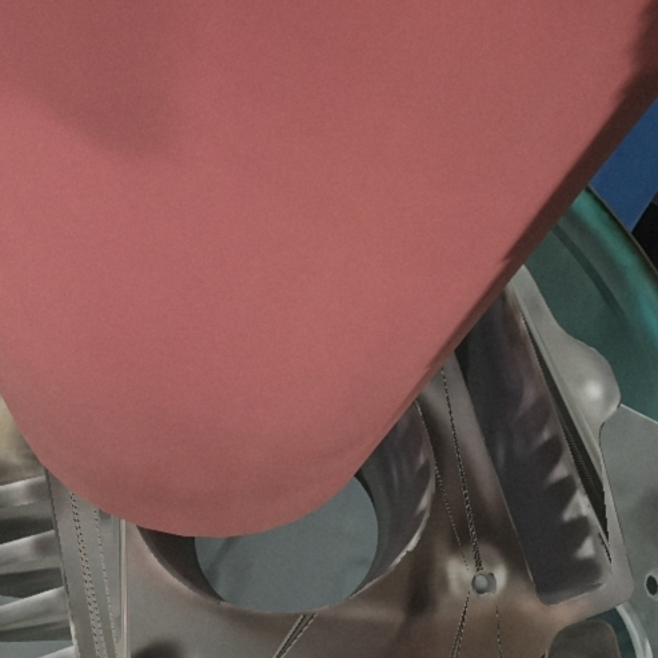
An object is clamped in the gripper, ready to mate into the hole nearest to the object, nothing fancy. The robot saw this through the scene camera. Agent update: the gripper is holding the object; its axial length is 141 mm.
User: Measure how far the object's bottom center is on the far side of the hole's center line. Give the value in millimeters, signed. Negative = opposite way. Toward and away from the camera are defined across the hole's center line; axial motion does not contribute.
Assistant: 10
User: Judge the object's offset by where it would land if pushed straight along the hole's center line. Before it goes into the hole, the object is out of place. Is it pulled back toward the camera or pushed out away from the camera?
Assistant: Pushed out
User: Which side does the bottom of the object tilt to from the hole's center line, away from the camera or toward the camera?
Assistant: Toward
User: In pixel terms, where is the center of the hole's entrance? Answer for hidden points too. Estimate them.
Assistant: (293, 468)
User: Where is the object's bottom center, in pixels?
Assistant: (217, 378)
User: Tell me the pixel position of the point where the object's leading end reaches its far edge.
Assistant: (198, 240)
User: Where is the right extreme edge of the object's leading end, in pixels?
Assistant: (375, 381)
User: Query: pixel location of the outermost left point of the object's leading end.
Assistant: (4, 373)
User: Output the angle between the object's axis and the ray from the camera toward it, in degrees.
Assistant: 28 deg
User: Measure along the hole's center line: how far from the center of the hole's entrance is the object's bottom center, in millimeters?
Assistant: Can't tell exactly when looking along the axis: probably 10 to 22 mm. A side view would help.
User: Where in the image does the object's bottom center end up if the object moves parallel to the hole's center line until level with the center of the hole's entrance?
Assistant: (227, 418)
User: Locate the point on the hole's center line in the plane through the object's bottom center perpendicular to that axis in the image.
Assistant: (295, 438)
